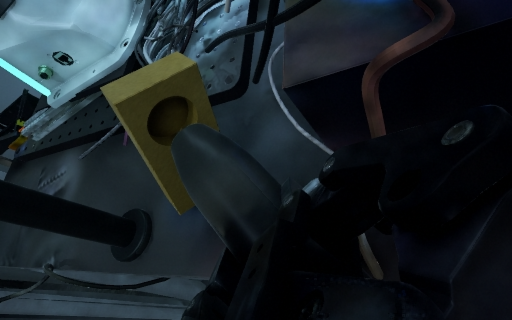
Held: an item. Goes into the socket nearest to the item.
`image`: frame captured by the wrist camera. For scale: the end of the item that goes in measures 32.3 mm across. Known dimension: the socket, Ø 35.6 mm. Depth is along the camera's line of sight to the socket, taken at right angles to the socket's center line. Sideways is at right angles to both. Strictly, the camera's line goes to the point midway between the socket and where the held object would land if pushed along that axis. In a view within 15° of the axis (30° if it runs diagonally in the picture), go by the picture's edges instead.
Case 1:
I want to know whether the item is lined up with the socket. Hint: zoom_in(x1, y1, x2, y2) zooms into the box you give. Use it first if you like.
zoom_in(60, 50, 280, 270)
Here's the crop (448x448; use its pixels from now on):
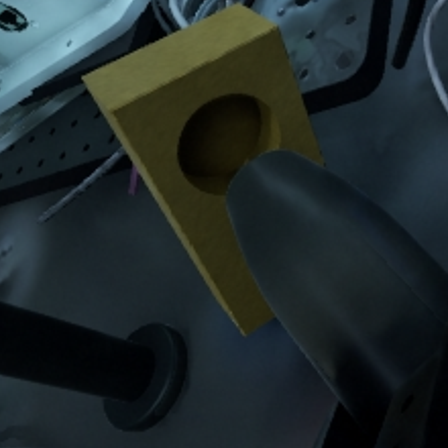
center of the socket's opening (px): (231, 146)
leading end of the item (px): (263, 182)
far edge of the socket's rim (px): (263, 176)
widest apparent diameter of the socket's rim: 110 px
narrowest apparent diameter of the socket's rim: 94 px
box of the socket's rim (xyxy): [177, 93, 280, 195]
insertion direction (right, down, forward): [-0.60, -0.48, 0.64]
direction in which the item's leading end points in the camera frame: [-0.63, -0.65, 0.44]
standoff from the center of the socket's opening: 0.0347 m
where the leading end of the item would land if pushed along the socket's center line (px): (212, 134)
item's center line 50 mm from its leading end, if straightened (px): (364, 277)
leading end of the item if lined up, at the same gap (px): (282, 193)
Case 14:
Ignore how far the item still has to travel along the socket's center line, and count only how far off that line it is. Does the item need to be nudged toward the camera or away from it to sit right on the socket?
Away from it
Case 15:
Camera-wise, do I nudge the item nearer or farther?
farther
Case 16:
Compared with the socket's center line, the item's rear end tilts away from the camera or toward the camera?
away
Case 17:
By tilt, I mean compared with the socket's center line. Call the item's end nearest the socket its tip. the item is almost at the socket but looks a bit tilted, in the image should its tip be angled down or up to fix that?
its tip should be angled down.
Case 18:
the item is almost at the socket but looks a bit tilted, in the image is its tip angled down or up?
its tip is angled up.
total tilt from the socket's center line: 15 degrees
